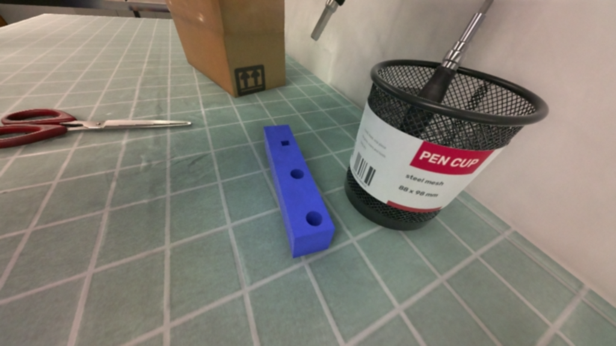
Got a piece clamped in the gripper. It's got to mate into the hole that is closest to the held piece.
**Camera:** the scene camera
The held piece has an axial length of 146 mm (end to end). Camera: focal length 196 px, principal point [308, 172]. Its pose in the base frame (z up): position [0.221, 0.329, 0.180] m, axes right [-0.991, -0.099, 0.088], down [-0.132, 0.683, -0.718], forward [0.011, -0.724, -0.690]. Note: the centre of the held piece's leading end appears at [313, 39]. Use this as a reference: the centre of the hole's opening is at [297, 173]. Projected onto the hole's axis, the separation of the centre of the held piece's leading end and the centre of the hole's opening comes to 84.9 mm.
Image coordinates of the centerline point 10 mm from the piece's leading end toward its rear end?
[326, 16]

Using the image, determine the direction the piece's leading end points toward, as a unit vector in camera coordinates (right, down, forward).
[-0.54, 0.64, 0.54]

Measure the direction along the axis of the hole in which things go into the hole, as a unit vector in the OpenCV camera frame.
[-0.09, 0.72, 0.69]

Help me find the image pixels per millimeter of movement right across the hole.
1.3

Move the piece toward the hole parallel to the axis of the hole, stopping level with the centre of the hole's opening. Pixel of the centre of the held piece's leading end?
[301, 170]

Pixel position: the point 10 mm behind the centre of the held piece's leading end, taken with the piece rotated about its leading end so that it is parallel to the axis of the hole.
[316, 11]

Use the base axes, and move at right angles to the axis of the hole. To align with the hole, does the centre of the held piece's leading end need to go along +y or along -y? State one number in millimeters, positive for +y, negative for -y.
3.9

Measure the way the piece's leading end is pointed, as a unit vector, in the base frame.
[0.45, 0.10, -0.89]

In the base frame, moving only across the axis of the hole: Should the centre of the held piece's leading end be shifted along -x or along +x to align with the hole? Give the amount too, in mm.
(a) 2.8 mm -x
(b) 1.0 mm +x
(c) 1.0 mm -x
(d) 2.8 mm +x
d

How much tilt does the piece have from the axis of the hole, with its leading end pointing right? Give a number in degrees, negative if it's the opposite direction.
-27

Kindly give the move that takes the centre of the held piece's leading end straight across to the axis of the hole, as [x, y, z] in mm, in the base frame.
[2.8, 3.9, 0.0]

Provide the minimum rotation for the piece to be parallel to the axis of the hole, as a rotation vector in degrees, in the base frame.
[-6, 27, 0]

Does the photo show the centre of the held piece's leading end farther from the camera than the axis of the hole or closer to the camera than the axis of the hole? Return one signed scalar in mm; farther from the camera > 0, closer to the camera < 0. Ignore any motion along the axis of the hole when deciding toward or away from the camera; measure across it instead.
3.7
